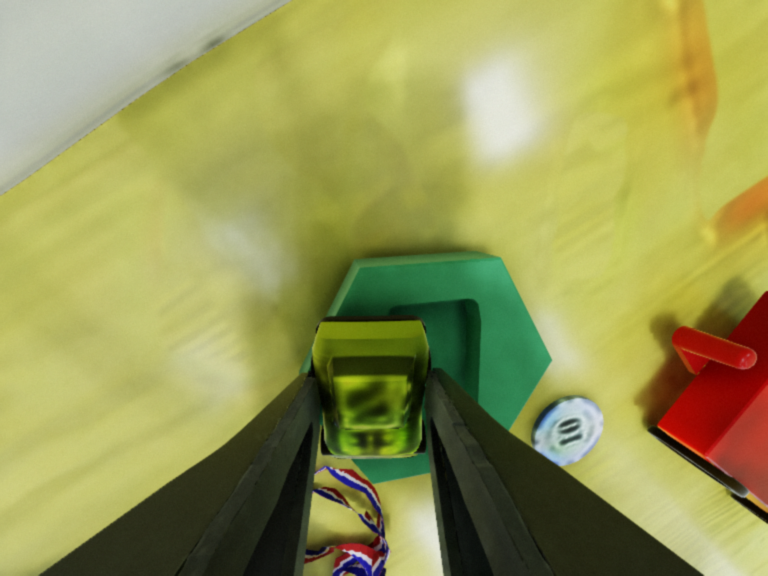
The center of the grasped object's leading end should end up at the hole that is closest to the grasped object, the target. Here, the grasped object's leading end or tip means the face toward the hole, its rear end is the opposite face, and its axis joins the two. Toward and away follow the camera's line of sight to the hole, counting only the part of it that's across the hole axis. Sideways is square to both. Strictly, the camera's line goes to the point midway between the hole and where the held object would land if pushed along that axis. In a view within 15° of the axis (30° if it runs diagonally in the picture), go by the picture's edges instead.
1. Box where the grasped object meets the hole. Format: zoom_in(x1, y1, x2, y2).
zoom_in(150, 160, 530, 540)
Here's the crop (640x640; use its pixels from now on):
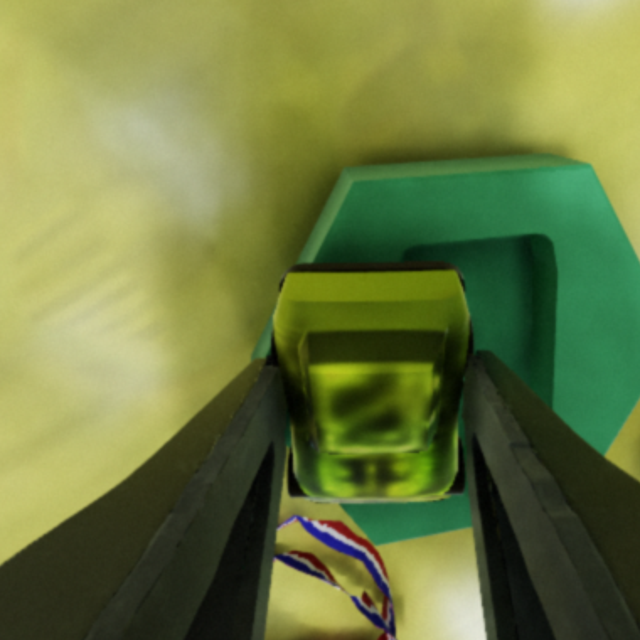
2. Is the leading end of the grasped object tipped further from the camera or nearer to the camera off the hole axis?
nearer
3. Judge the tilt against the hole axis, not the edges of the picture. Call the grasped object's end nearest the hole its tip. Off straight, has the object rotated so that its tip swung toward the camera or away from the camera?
Toward the camera
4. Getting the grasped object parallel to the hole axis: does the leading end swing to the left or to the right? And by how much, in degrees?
13 degrees left
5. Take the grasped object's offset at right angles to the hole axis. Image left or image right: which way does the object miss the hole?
Image left
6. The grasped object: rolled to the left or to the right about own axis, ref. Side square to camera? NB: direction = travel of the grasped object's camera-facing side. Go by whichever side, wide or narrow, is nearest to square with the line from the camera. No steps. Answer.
left
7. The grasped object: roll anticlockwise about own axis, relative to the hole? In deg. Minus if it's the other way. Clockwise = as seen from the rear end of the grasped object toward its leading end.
-1
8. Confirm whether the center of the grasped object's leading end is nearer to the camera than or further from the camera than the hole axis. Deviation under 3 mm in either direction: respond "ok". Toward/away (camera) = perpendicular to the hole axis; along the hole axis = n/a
nearer
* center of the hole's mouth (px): (478, 366)
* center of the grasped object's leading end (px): (375, 386)
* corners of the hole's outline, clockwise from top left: (392, 247), (559, 231), (550, 466), (402, 493)
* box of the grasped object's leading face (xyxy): [275, 257, 469, 489]
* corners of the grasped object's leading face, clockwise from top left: (275, 260), (469, 257), (455, 486), (300, 489)
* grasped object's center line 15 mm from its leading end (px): (374, 446)
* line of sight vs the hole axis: 36 degrees
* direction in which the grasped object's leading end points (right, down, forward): [-0.02, -0.40, 0.92]
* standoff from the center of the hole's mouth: 8 mm
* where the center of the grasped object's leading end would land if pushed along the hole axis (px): (369, 365)
